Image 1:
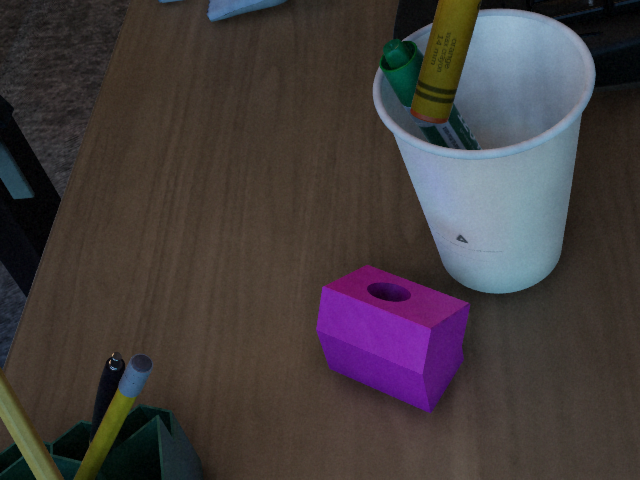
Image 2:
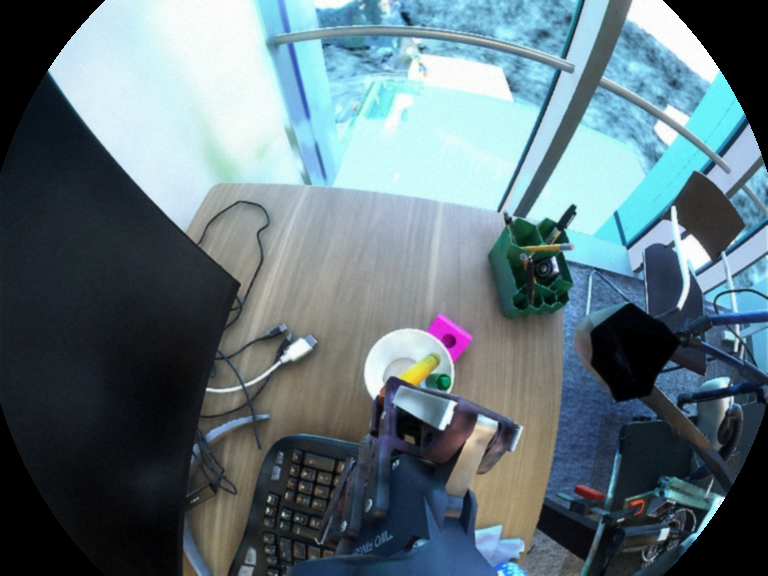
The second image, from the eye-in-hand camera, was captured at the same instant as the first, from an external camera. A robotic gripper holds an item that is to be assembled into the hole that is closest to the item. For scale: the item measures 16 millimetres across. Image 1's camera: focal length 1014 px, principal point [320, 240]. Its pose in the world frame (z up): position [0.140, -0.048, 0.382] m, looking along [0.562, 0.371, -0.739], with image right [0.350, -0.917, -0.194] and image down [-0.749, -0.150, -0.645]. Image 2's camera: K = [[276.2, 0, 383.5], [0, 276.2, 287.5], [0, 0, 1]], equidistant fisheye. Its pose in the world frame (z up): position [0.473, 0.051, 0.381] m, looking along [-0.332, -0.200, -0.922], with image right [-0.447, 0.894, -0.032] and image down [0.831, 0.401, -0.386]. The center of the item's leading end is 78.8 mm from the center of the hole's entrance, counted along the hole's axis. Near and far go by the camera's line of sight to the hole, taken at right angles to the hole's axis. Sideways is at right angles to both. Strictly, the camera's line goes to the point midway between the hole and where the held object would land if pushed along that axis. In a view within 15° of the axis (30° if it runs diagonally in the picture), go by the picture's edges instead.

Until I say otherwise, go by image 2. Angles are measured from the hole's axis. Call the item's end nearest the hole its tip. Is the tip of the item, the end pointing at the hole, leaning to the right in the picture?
Yes
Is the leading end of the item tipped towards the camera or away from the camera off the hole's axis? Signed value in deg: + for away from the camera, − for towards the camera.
1
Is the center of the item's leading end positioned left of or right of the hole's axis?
left
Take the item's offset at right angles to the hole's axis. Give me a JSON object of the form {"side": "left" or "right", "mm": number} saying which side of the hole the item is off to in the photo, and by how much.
{"side": "left", "mm": 3.6}
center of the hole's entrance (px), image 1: [389, 291]
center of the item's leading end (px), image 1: [428, 116]
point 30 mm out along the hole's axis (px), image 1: [400, 227]
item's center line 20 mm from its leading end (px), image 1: [441, 69]
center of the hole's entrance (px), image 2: [448, 341]
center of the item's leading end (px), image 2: [433, 359]
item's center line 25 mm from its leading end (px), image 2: [425, 366]
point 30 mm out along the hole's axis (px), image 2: [444, 347]
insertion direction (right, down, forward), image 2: [0.37, -0.07, 0.93]
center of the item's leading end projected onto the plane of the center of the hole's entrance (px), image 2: [445, 340]
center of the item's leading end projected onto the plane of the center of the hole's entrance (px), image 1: [397, 293]
